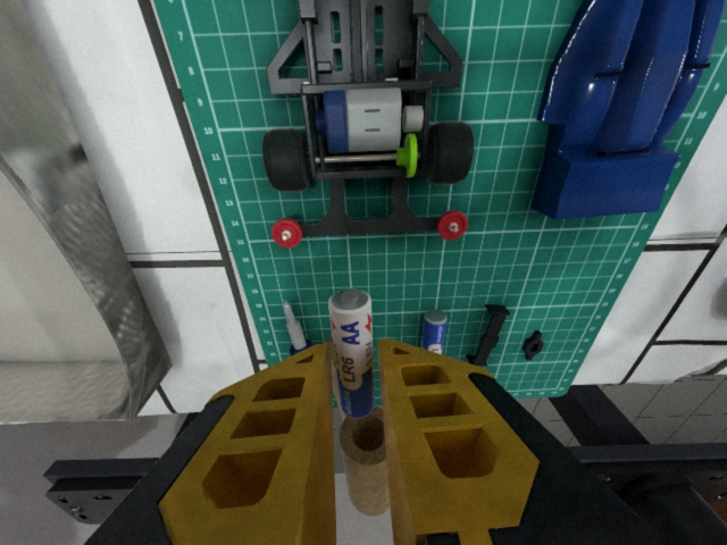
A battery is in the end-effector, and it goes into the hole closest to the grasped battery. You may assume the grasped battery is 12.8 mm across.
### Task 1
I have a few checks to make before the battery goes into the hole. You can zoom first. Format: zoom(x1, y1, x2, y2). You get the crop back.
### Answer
zoom(280, 300, 480, 500)
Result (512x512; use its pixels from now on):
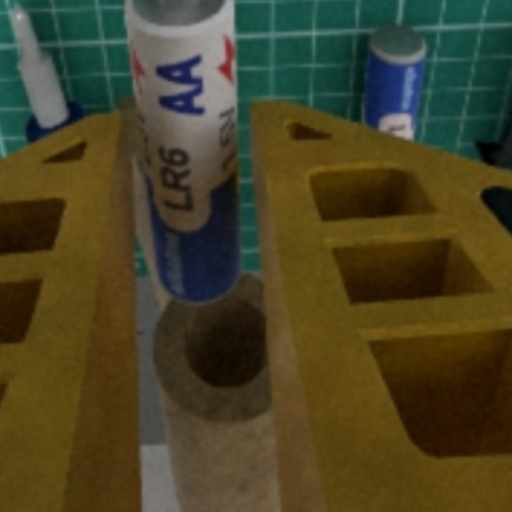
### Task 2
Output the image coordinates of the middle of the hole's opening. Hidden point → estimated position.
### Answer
x=227, y=340
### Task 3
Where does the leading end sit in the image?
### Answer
x=199, y=268
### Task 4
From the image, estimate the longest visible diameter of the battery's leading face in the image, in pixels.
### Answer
85
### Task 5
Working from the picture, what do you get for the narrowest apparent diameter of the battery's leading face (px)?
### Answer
77
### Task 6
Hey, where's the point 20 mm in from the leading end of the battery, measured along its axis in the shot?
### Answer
x=192, y=175
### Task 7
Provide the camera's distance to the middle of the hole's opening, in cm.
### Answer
13.6 cm
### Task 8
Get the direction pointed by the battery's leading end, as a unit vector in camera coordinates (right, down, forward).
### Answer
[0.04, 0.87, 0.48]
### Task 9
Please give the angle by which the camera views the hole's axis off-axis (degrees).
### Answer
29
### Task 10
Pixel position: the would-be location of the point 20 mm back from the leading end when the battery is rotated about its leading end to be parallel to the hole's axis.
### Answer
x=191, y=177
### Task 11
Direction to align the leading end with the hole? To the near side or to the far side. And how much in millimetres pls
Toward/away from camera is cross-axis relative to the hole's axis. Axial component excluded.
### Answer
2.0 mm to the far side
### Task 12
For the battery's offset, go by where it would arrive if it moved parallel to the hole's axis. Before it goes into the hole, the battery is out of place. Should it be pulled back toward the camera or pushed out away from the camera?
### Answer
Pushed out
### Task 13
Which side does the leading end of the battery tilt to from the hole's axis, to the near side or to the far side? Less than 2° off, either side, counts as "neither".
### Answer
neither
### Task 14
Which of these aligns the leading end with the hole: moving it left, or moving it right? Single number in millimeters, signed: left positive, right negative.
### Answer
-3.6
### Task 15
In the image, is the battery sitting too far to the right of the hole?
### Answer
No
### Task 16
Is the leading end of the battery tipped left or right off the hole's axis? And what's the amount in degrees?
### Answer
1° left
